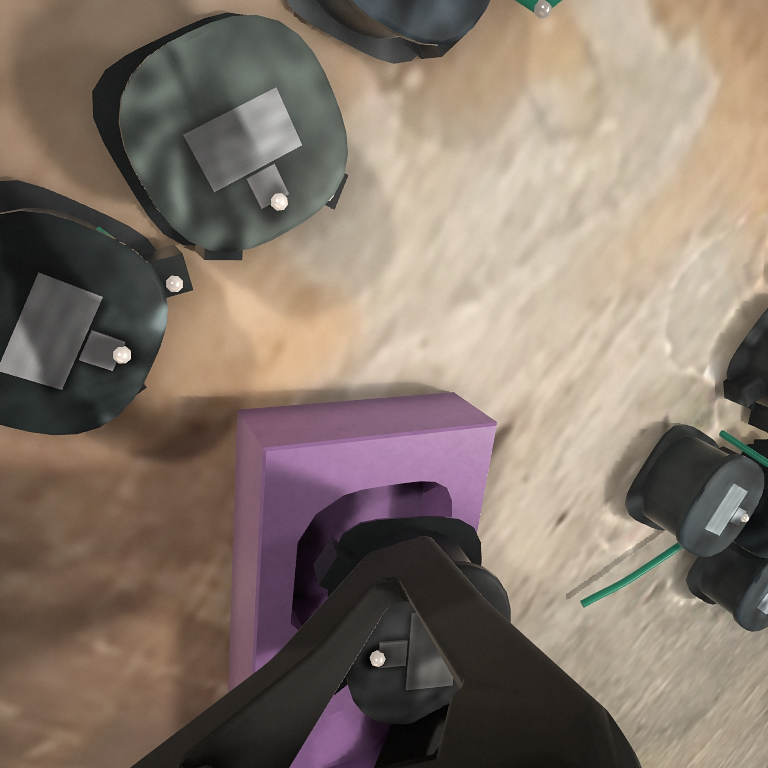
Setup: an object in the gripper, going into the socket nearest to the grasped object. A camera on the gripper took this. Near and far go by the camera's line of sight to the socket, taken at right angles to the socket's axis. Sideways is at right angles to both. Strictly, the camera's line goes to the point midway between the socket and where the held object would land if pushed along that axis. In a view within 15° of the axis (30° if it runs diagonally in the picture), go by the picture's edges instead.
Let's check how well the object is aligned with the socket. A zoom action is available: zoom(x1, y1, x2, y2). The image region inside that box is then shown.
zoom(280, 410, 570, 700)
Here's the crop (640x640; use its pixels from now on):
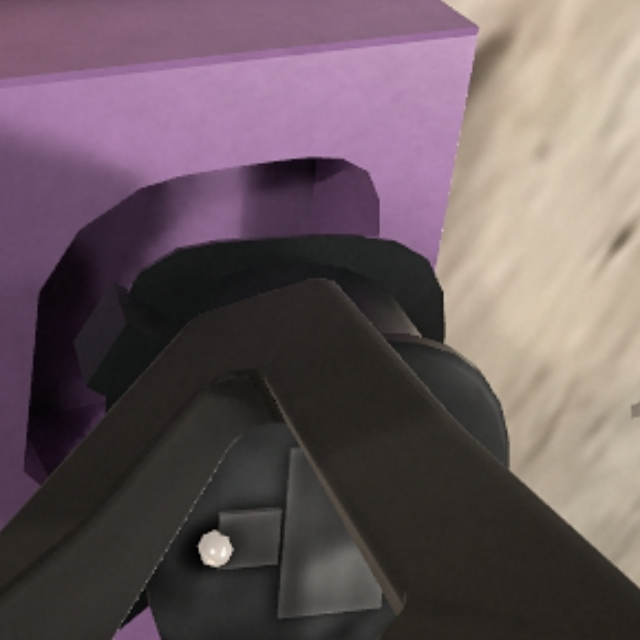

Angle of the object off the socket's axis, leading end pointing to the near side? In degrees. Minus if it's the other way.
-14

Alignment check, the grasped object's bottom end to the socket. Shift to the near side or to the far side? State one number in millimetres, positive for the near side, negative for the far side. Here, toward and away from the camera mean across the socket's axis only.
4.1

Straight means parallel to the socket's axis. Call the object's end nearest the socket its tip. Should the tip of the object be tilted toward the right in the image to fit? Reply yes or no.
no

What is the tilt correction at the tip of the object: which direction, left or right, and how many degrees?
Left, 7°
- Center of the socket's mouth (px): (210, 326)
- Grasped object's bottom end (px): (256, 400)
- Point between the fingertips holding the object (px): (325, 426)
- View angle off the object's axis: 34°
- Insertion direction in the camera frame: [-0.44, -0.35, 0.83]
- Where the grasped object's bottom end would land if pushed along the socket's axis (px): (222, 354)
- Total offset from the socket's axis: 4.2 mm
